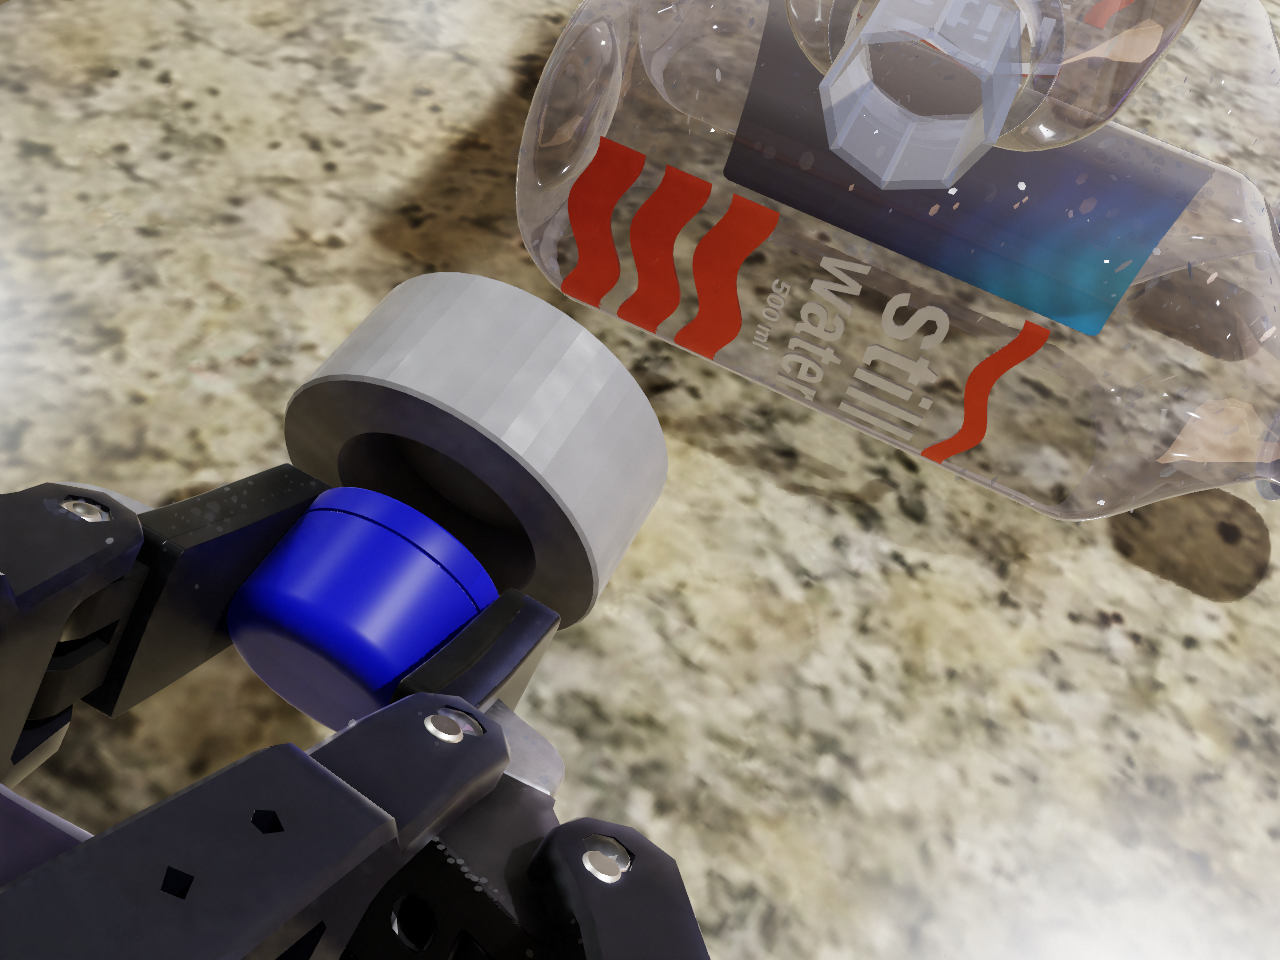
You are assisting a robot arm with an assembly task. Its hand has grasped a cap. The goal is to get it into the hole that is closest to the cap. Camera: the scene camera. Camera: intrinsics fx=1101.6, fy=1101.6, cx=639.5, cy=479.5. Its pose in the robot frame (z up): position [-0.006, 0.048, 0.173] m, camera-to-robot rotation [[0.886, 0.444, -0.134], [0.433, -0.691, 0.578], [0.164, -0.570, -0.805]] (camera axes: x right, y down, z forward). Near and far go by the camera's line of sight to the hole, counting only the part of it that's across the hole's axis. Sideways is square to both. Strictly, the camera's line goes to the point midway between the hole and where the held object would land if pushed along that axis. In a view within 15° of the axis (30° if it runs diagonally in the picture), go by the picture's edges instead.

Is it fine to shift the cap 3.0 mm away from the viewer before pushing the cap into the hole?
Yes. It's already straight, so go ahead.
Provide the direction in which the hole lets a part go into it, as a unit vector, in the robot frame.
[0.00, 1.00, 0.00]
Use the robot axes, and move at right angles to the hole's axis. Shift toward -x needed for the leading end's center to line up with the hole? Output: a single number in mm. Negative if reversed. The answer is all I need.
1.7
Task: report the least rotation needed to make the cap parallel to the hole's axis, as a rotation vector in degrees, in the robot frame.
[0, 0, 0]
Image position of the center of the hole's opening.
(435, 518)
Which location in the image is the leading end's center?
(407, 564)
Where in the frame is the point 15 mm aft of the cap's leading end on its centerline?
(341, 652)
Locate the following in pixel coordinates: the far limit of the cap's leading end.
(381, 598)
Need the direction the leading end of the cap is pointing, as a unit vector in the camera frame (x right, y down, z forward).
[0.43, -0.69, 0.58]
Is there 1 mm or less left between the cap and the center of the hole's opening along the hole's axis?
no
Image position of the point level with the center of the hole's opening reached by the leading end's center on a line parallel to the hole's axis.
(445, 513)
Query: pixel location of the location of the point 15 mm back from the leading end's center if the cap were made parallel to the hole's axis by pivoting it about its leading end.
(341, 652)
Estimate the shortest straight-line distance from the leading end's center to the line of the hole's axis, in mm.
3.1
